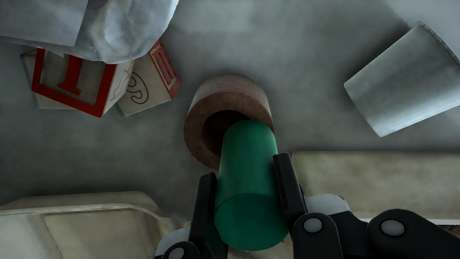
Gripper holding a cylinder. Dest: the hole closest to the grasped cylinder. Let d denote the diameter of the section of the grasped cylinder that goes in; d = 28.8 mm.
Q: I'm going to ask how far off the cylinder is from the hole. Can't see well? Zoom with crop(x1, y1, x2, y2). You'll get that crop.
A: crop(180, 69, 370, 259)
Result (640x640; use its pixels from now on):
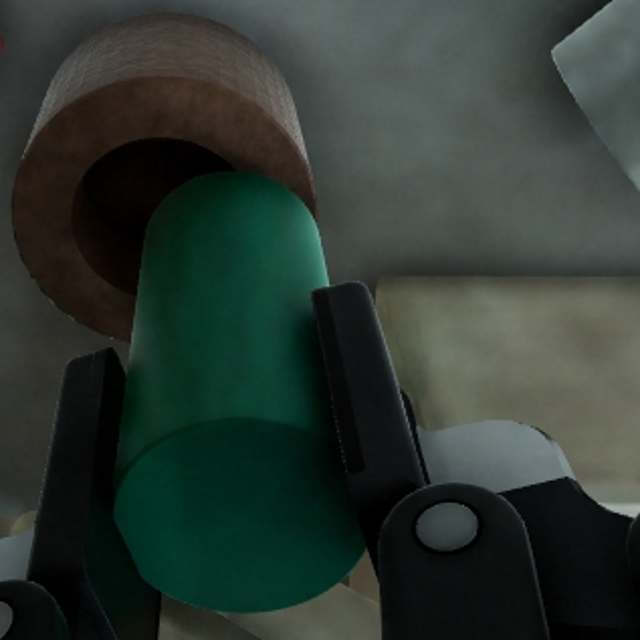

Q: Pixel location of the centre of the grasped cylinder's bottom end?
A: [231, 248]

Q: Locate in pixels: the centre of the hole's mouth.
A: [163, 222]

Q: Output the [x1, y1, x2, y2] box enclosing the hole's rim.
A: [70, 137, 256, 301]

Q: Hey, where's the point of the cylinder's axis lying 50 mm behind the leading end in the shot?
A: [242, 461]

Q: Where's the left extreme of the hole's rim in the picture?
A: [70, 223]

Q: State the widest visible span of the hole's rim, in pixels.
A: 186 px

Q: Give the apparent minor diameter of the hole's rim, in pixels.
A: 162 px

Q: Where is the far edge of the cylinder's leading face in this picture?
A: [230, 322]

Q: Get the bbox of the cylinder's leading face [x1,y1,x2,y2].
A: [143, 169, 320, 322]

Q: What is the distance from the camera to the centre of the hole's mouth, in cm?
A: 15.8 cm

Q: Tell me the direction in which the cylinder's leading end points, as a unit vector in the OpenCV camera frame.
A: [0.03, -0.46, 0.89]

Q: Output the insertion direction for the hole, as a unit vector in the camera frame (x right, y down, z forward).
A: [0.02, -0.46, 0.89]

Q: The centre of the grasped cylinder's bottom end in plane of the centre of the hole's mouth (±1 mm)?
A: Yes

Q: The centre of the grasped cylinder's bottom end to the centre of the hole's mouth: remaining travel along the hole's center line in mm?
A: 0.4 mm

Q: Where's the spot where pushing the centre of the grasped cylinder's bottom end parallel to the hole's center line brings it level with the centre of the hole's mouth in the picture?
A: [231, 247]

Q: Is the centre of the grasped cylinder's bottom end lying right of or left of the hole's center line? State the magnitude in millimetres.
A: Right, 10.9 mm

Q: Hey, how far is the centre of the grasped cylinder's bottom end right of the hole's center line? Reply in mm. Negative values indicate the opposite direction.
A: 10.9

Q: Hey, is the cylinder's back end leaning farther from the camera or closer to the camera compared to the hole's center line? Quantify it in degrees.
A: 0°

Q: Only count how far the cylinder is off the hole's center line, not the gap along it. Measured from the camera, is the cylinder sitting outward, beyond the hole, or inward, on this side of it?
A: Outward
